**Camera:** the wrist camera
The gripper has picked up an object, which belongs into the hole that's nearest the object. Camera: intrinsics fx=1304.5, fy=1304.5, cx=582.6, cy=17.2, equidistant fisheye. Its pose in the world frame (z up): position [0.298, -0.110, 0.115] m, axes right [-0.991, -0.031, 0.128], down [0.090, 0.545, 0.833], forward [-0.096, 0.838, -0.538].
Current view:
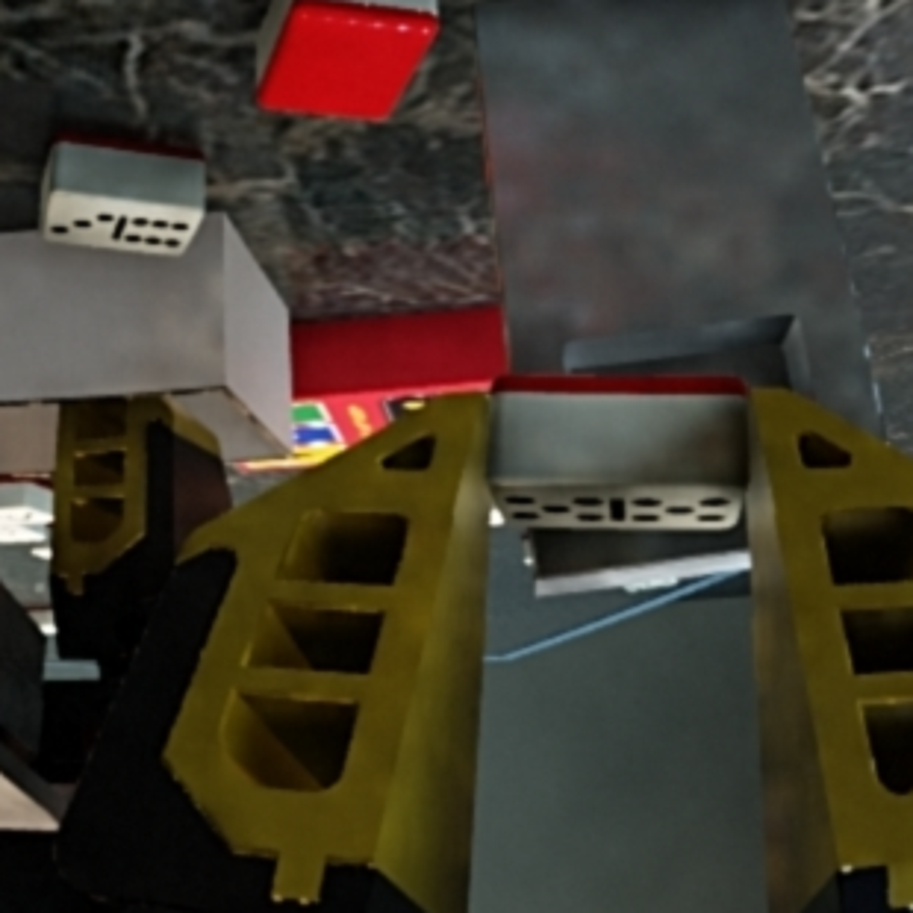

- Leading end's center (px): x=619, y=479
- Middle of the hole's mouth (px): x=691, y=388
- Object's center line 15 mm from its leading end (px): x=618, y=446
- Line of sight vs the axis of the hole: 18 degrees
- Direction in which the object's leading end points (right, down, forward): [0.04, 0.58, 0.82]
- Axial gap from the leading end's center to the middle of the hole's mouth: 10.3 mm
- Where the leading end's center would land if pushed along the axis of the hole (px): x=615, y=496
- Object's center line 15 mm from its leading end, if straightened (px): x=627, y=450
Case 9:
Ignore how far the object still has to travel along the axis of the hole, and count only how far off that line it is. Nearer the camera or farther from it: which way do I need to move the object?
Farther from it.
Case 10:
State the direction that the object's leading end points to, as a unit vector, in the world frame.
[-0.06, 1.00, 0.05]
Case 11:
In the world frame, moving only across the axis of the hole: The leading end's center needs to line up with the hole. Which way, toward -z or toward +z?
-z
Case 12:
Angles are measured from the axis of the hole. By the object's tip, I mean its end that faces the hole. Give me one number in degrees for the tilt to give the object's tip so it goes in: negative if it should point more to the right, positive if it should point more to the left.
+4°
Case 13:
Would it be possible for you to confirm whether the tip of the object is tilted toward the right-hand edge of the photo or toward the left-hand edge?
It is tilted toward the right-hand edge.
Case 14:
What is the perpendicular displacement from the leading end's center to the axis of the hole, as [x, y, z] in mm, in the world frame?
[-12.4, 0.0, -13.7]
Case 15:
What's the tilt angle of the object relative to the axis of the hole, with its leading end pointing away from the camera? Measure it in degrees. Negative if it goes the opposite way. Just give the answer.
-1
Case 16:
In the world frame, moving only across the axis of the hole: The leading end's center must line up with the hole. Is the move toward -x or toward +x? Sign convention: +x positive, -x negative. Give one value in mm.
-12.4
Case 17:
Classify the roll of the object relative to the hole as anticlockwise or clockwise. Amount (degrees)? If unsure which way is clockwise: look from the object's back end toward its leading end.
9 degrees clockwise
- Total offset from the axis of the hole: 18.4 mm
